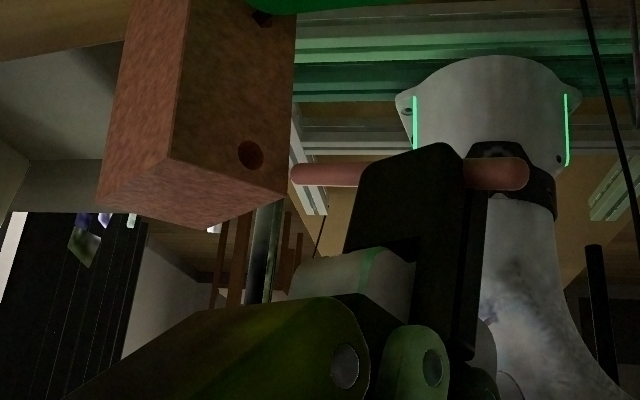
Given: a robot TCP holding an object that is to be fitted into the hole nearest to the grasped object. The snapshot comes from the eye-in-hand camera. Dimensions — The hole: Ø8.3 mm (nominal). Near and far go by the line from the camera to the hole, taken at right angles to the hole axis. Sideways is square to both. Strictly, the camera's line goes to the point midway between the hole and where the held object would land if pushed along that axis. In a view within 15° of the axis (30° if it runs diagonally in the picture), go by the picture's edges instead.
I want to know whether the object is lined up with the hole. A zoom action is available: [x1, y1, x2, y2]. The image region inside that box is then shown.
[220, 60, 410, 250]
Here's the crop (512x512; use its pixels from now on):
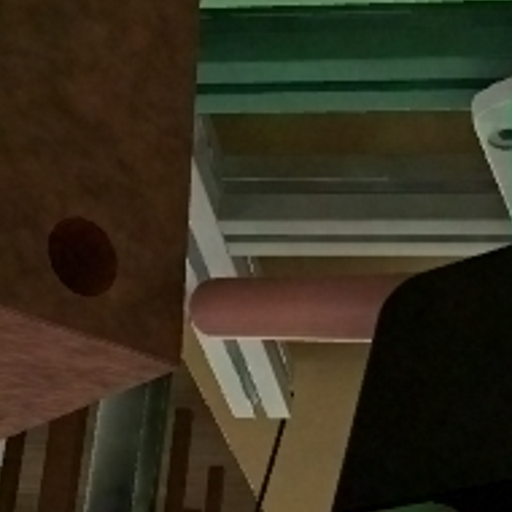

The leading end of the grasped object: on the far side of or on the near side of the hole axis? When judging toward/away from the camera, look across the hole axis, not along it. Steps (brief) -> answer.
Leading end at (204,307), hole at (83,256)
Gap along the axis ≈ 6.8 mm
Pushed straight in, it lands at (162,326)
Its miss has a component of 40.2 px to the far side
Scale that way ≈ 7.5 px/mm
Offset = 40.2 / 7.5 = 5.4 mm
Answer: far side

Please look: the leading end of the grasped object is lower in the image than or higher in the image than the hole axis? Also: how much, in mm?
lower, 9.7 mm

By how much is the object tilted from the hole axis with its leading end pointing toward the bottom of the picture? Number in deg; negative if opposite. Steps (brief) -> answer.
Leading end at (204,307)
20 mm back along its center line: (342,307)
If it were straight, that would be at (346,245)
The difference has a component of 53.1 px toward the bottom of the picture
At about 11.24 px/mm, that's 53.1 / 11.24 = 4.7 mm
Its back end leans asin(4.7 / 20) = 14° that way, so its leading end points toward the top of the picture
Answer: -14

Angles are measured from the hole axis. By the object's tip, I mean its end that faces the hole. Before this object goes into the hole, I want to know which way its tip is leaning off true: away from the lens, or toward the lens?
Away from the lens

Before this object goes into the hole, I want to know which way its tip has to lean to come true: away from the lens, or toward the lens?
Toward the lens

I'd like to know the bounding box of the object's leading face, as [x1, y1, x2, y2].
[181, 278, 227, 337]

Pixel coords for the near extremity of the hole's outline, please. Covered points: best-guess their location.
(53,270)
